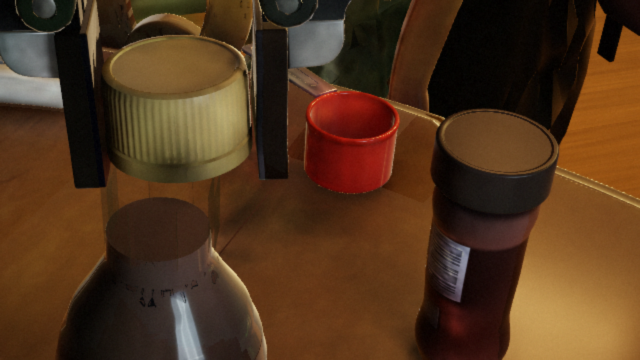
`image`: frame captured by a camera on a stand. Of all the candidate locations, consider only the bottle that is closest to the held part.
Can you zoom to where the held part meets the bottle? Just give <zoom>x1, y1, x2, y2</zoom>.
<zoom>50, 0, 340, 290</zoom>
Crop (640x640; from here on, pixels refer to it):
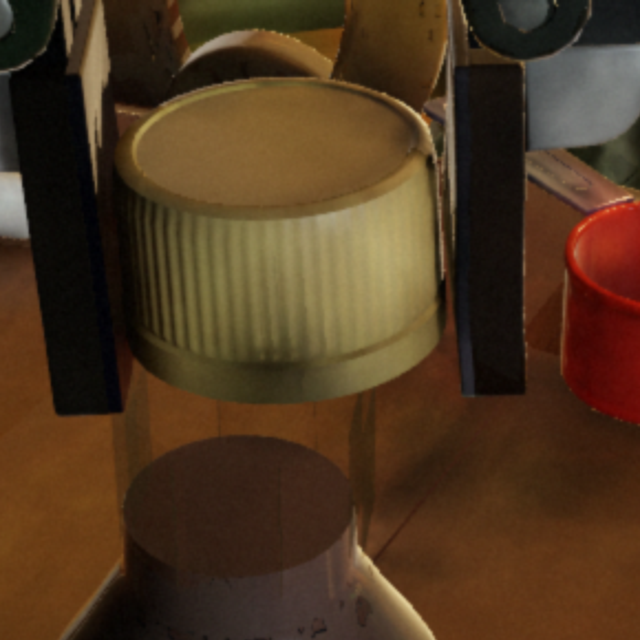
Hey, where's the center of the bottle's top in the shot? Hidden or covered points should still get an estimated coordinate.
(244, 395)
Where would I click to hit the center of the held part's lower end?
(287, 318)
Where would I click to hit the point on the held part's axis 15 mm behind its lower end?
(278, 189)
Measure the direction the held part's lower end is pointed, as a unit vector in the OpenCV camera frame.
[-0.01, 0.85, 0.53]
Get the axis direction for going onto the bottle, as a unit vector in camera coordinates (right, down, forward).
[-0.06, 0.81, 0.58]
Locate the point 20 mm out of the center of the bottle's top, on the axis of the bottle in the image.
(239, 232)
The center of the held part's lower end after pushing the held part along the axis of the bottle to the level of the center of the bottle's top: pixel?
(288, 384)
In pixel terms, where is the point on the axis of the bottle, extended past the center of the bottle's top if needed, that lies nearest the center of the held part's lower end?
(242, 329)
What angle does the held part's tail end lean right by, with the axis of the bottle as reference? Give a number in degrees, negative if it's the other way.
-3
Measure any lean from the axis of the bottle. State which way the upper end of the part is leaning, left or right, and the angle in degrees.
Left, 3 degrees
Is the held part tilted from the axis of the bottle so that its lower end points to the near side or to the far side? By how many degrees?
4° to the near side
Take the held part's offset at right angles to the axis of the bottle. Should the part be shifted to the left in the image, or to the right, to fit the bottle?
It should be shifted to the left.
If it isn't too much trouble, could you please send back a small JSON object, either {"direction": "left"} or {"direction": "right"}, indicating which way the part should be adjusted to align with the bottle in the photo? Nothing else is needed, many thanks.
{"direction": "left"}
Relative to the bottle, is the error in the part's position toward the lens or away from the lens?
Away from the lens
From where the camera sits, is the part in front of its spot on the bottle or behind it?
behind
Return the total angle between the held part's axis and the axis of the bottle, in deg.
5
